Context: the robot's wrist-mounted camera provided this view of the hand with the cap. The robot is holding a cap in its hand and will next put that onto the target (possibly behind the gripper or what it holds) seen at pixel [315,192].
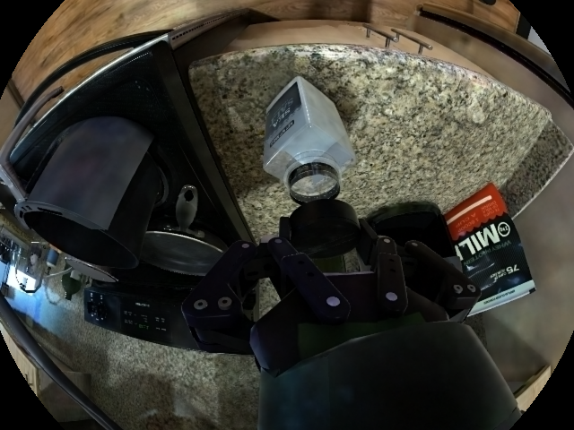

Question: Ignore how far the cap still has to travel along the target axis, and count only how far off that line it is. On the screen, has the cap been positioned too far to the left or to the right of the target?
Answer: It has been positioned too far to the right.
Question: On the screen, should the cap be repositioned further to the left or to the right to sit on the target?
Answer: It should be repositioned further to the left.
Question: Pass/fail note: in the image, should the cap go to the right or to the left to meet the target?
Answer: To the left
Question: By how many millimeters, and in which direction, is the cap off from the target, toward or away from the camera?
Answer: 6.1 mm toward the camera
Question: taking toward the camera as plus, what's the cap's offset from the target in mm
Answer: +6.1 mm
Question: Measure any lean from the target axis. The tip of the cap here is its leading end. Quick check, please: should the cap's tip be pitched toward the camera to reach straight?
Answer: Yes
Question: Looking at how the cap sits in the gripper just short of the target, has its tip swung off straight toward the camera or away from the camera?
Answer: Its tip has swung 7° away from the camera.
